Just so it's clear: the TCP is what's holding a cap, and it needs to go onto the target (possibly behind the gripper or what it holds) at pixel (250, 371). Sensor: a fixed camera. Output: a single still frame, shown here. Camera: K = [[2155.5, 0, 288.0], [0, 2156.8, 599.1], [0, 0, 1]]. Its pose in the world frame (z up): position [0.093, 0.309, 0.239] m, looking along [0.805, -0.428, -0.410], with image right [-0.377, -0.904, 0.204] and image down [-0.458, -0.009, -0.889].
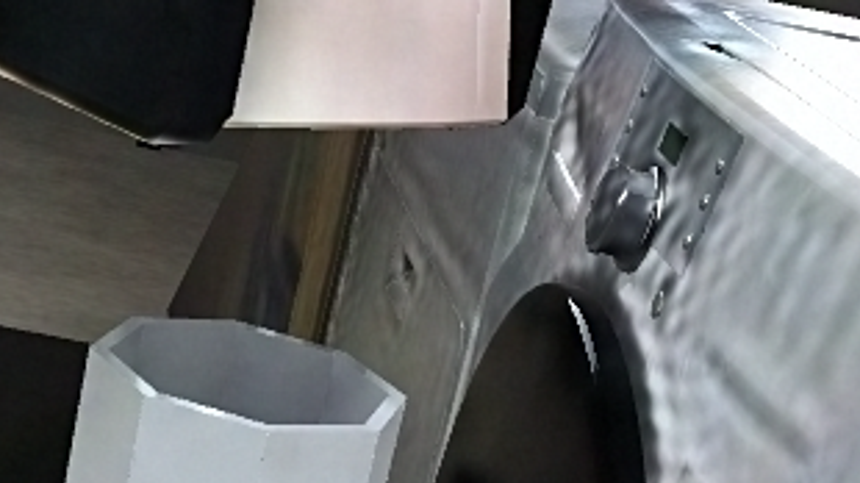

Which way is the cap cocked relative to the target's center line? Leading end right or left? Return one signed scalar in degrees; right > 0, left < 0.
12
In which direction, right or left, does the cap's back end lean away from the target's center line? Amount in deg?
Left, 12 deg
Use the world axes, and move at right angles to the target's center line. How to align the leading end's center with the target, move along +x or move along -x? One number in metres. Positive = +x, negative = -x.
0.000
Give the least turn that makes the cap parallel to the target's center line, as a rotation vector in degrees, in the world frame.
[6, -14, 0]
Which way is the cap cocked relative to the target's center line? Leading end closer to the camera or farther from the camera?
Closer
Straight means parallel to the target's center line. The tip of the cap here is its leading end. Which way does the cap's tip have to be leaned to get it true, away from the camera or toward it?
Away
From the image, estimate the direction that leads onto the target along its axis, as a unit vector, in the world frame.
[0.00, 0.00, -1.00]
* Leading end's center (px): [301, 120]
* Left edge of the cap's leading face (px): [97, 118]
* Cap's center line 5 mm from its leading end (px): [302, 55]
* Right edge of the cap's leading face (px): [506, 122]
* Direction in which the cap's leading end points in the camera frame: [-0.01, 0.97, 0.25]
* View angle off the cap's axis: 88 deg
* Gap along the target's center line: 0.021 m
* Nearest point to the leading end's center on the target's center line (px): [303, 119]
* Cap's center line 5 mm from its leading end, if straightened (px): [314, 57]
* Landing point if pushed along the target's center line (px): [248, 373]
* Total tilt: 15 deg
